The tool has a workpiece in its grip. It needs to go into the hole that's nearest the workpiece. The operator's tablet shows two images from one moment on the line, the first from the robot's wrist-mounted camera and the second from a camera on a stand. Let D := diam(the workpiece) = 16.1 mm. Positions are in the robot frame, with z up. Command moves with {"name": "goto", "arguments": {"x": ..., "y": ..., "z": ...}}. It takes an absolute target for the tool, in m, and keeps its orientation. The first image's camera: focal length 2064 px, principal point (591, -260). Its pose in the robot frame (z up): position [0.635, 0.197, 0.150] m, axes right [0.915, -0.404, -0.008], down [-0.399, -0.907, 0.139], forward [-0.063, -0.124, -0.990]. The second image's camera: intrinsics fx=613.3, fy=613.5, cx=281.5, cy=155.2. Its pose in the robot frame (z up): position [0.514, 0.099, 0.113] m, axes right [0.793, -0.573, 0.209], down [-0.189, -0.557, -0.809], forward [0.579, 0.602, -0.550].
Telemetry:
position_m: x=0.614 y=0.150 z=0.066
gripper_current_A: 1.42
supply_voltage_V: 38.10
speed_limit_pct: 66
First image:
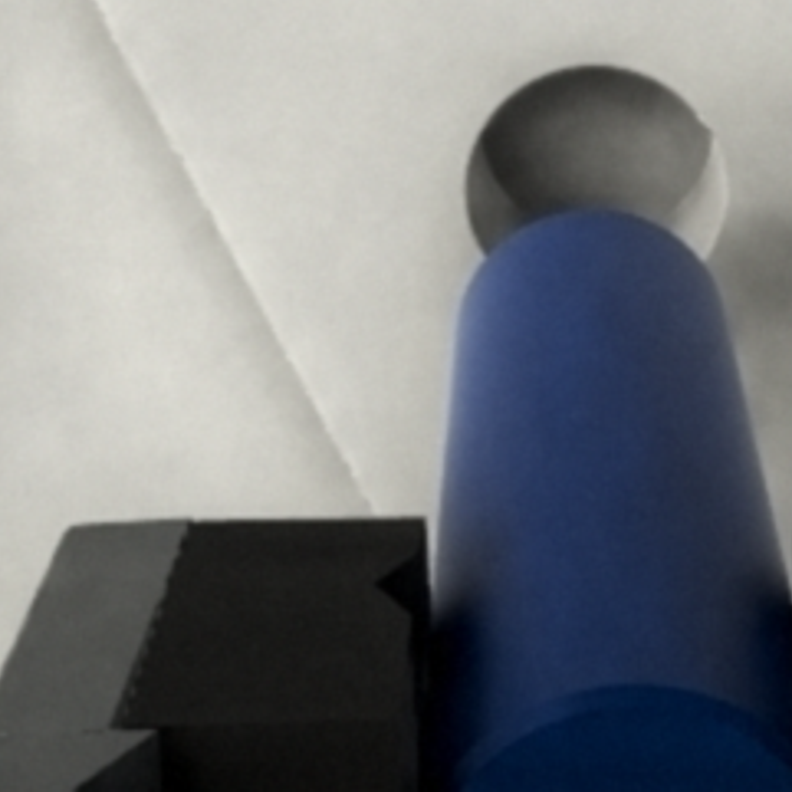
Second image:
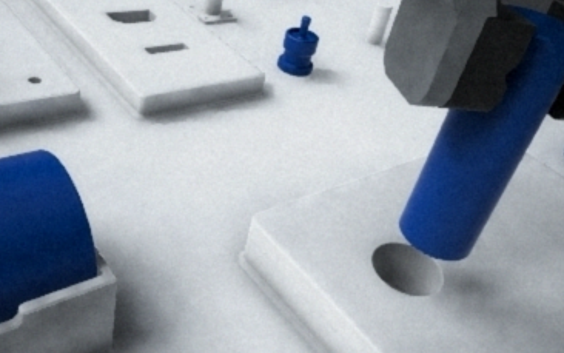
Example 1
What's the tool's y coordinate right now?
0.150

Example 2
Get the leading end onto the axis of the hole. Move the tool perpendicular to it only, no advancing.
{"name": "goto", "arguments": {"x": 0.616, "y": 0.153, "z": 0.066}}

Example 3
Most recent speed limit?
66%
